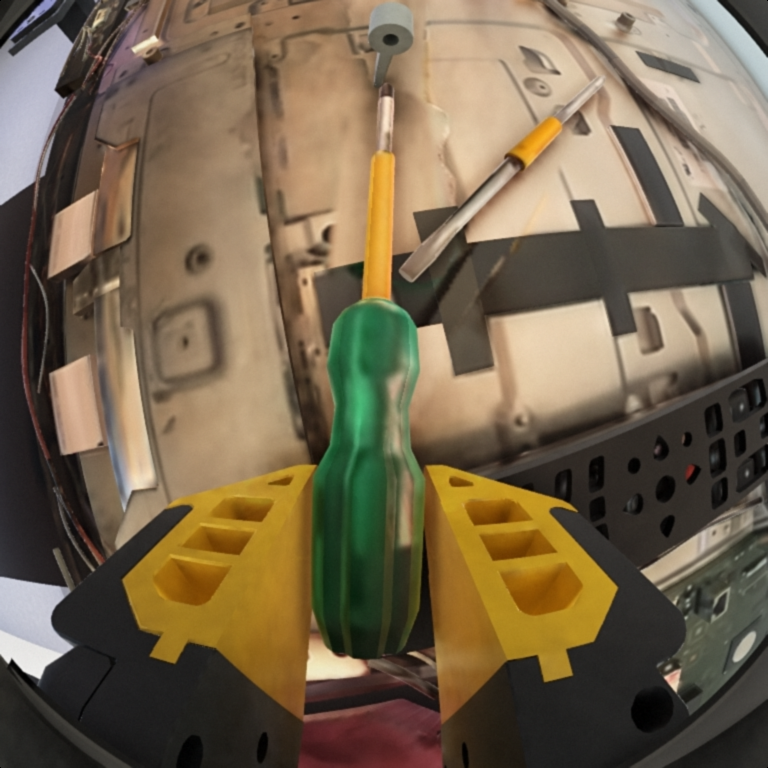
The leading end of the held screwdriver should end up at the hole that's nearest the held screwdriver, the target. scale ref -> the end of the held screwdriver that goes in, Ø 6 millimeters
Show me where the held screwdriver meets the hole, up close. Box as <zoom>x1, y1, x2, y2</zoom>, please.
<zoom>330, 20, 480, 170</zoom>
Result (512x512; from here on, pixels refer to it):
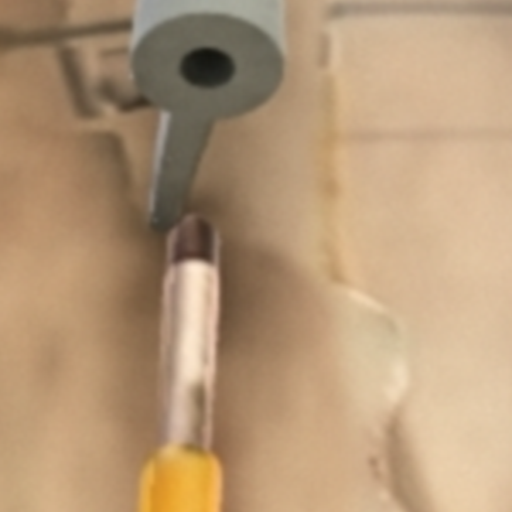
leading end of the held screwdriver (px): (195, 219)
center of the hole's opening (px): (207, 68)
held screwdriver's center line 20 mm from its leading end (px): (190, 308)
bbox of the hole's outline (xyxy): [178, 47, 235, 88]
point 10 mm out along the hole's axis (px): (205, 112)
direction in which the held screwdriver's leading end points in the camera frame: [0.03, -0.98, 0.22]
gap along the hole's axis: 17 mm
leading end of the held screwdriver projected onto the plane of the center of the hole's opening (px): (199, 138)
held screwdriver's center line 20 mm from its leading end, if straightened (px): (189, 331)
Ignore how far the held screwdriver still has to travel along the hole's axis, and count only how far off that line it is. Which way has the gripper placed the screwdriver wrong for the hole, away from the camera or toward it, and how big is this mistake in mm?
Away from the camera, 12 mm.
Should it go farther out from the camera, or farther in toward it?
Farther in toward the camera, 12 mm.
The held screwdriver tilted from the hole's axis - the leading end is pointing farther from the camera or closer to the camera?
farther
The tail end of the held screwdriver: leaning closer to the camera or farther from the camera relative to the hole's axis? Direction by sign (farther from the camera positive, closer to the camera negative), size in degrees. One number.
-10
